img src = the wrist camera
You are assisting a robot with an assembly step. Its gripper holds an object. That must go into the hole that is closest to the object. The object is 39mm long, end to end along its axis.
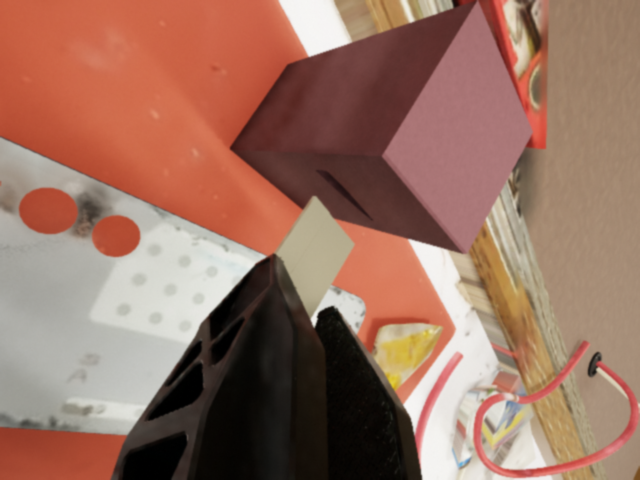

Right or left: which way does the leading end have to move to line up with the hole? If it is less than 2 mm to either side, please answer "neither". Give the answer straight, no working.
neither
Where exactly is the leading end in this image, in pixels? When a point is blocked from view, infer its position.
[335, 221]
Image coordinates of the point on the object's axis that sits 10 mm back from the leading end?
[316, 252]
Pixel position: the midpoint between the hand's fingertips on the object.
[297, 283]
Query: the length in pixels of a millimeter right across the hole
3.8
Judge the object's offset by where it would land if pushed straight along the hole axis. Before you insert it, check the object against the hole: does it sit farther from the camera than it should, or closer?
Closer
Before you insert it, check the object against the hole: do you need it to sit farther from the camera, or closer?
Farther
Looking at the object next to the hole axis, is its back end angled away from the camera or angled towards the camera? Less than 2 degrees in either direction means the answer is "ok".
Towards
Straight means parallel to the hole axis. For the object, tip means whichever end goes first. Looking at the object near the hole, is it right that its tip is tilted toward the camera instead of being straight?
No
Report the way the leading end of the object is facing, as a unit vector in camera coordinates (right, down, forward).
[0.50, -0.79, 0.36]
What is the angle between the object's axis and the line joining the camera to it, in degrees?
65
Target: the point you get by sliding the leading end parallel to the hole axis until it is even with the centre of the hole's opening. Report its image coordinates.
[350, 196]
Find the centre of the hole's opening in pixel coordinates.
[348, 197]
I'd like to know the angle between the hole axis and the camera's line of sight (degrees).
73
